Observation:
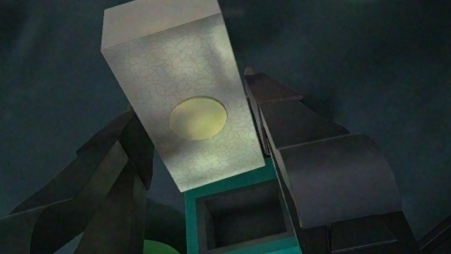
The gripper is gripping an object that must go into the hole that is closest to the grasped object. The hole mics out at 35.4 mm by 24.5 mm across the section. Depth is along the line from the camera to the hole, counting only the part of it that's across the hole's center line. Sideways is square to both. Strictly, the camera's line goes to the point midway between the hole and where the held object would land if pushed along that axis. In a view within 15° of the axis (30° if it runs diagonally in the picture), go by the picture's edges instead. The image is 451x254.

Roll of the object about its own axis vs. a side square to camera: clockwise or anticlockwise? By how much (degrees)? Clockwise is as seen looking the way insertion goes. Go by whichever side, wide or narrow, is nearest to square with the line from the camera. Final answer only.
7 deg clockwise

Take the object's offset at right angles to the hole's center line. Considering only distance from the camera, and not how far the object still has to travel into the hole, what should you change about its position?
Move it closer to the camera

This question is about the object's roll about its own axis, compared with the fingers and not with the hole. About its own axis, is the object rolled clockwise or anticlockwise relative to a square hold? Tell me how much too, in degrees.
6 deg anticlockwise

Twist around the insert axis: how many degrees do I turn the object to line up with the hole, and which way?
5°, clockwise

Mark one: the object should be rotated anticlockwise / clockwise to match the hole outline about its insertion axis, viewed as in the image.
clockwise

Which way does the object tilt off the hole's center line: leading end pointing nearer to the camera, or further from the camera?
nearer

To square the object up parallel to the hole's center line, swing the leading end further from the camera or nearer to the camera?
further

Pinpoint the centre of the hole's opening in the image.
(243, 215)

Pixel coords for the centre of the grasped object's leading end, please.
(218, 156)

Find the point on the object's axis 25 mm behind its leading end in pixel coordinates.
(201, 114)

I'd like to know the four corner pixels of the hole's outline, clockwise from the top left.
(203, 201), (275, 183), (287, 231), (207, 250)

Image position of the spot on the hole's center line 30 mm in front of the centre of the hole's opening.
(227, 179)

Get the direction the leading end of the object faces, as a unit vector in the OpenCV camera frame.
[0.21, 0.71, 0.67]

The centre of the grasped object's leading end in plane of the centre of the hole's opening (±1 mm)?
no

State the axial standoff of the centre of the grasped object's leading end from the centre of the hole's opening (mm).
34.6

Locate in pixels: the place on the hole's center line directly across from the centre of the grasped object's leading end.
(225, 172)

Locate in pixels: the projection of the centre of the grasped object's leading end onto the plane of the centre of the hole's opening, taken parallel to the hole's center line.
(236, 199)
